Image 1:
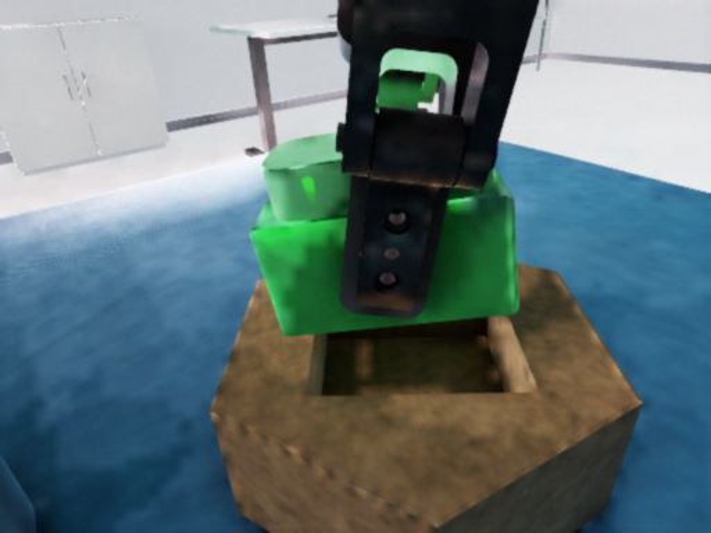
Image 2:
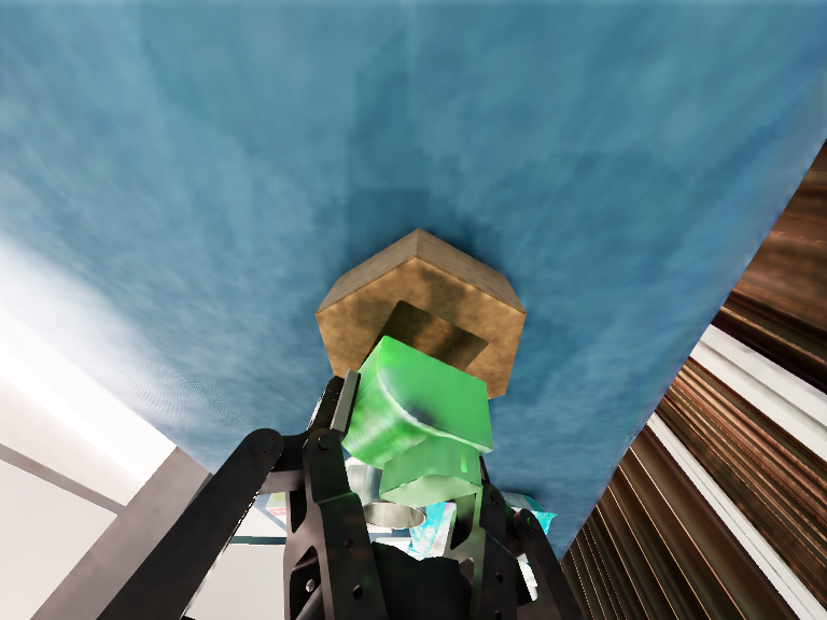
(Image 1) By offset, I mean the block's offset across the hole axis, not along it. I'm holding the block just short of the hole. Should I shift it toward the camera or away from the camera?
I should shift it toward the camera.

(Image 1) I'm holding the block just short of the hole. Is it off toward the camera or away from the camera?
It's off away from the camera.

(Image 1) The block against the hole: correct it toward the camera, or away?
toward the camera

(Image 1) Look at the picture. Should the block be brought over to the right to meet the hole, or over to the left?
right

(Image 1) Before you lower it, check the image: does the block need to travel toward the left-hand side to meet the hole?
No

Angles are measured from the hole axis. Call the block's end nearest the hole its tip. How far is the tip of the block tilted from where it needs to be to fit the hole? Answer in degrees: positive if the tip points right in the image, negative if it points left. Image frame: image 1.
+8°

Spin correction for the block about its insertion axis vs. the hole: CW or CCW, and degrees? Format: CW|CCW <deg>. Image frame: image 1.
CCW 3
